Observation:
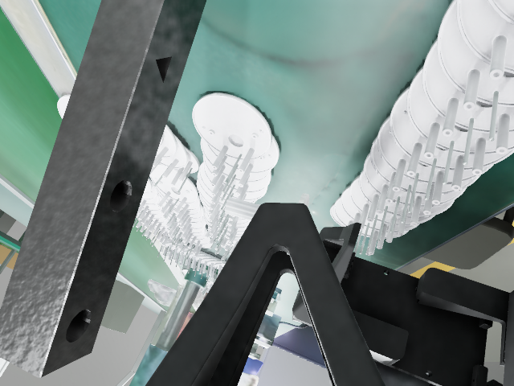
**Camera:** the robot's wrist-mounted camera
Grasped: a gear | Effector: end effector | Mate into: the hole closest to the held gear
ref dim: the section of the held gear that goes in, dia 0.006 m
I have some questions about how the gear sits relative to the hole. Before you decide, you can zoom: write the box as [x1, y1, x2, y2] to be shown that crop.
[60, 50, 310, 300]
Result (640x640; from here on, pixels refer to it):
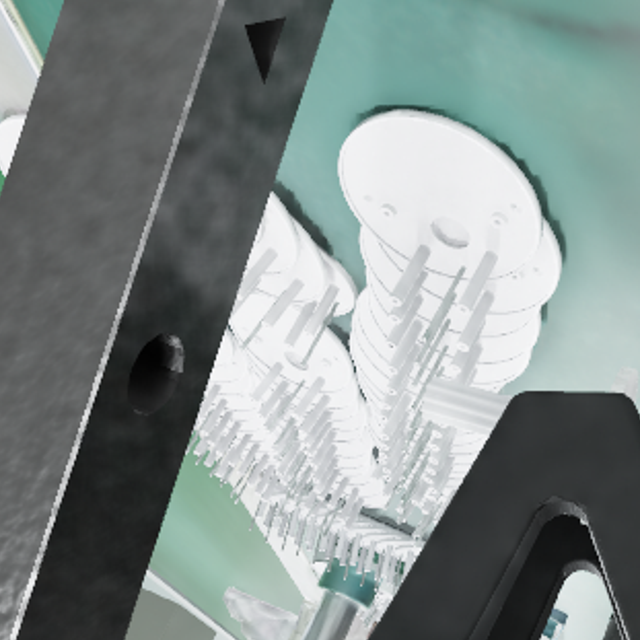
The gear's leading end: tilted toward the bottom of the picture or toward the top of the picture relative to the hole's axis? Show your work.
Leading end at (430, 397)
10 mm back along its center line: (499, 416)
If it were straight, that would be at (498, 420)
The difference has a component of 4.5 px toward the top of the picture
At about 7.55 px/mm, that's 4.5 / 7.55 = 0.6 mm
Its back end leans asin(0.6 / 10) = 3° that way, so its leading end points toward the bottom of the picture
Answer: Down
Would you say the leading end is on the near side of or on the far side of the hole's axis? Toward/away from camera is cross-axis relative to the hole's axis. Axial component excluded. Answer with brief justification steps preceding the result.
Leading end at (430, 397), hole at (156, 374)
Gap along the axis ≈ 31.9 mm
Pushed straight in, it lands at (228, 328)
Its miss has a component of 51.1 px to the far side
Scale that way ≈ 3.97 px/mm
Offset = 51.1 / 3.97 = 12.9 mm
Answer: Far side
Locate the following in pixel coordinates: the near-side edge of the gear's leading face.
(423, 394)
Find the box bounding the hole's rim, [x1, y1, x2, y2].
[127, 332, 183, 414]
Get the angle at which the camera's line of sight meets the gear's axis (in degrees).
72 degrees
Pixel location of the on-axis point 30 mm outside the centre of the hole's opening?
(361, 448)
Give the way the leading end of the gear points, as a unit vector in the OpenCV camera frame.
[-0.94, -0.24, 0.25]
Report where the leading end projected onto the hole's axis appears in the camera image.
(375, 453)
